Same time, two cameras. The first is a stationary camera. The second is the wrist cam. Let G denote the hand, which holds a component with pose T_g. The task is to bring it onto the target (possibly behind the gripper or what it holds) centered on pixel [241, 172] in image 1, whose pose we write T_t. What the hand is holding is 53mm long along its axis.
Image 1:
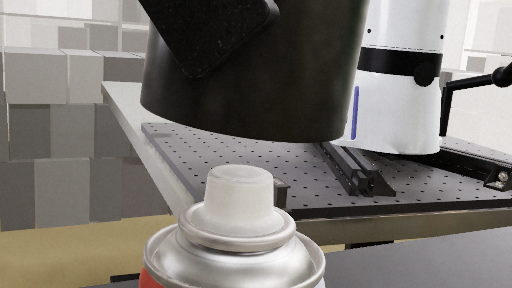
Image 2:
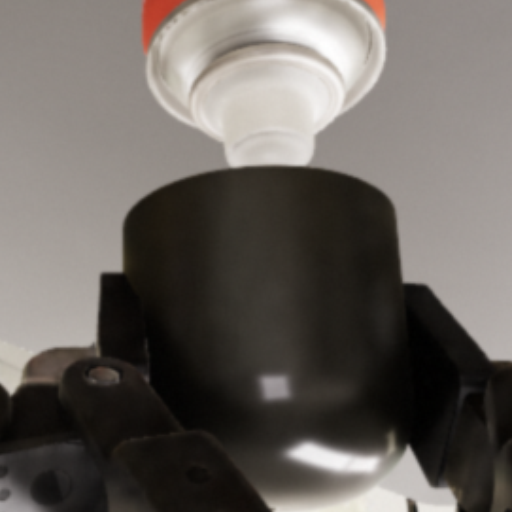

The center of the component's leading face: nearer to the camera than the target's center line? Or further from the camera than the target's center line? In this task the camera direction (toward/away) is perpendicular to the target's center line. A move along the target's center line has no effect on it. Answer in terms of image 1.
Nearer
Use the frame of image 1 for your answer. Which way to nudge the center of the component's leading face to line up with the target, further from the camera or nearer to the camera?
Further
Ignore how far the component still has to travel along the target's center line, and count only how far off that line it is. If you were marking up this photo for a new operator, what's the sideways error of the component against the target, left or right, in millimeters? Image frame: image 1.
Left, 0.6 mm
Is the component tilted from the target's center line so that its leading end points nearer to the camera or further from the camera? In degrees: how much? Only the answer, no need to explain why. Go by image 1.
1 degree further
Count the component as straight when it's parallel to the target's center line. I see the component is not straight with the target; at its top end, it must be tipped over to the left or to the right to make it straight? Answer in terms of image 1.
It must be tipped to the left.
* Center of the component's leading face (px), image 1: [242, 114]
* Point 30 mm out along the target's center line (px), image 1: [249, 60]
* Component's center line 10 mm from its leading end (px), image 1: [249, 76]
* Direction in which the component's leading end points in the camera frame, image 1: [-0.16, 0.96, 0.24]
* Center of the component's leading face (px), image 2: [256, 228]
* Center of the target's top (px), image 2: [269, 157]
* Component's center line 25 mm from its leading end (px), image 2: [262, 352]
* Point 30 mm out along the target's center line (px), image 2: [279, 291]
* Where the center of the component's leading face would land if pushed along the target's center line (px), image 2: [252, 158]
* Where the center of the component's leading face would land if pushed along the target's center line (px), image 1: [238, 175]
